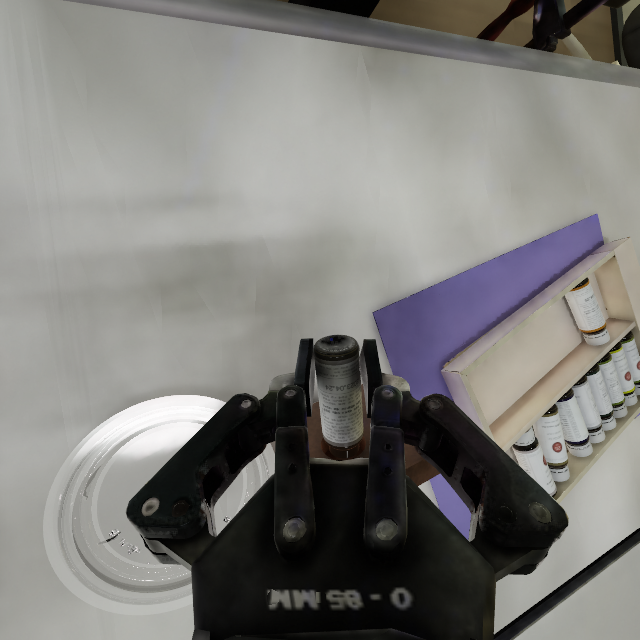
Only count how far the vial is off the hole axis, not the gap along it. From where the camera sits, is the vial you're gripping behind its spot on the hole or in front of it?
In front
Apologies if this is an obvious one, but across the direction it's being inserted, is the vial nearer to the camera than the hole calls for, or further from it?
nearer
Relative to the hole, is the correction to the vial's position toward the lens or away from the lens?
Away from the lens
